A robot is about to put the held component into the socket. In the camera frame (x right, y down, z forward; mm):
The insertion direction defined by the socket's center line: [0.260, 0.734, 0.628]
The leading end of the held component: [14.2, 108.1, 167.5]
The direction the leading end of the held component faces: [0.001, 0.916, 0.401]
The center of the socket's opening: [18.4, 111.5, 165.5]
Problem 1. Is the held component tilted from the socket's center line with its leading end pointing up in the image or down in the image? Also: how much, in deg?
Down, 17 degrees
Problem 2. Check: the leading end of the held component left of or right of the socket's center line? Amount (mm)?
Left, 4 mm
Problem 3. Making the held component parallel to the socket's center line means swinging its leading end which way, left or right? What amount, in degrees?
Right, 14 degrees
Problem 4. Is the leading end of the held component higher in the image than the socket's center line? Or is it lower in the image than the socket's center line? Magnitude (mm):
Higher, 4 mm
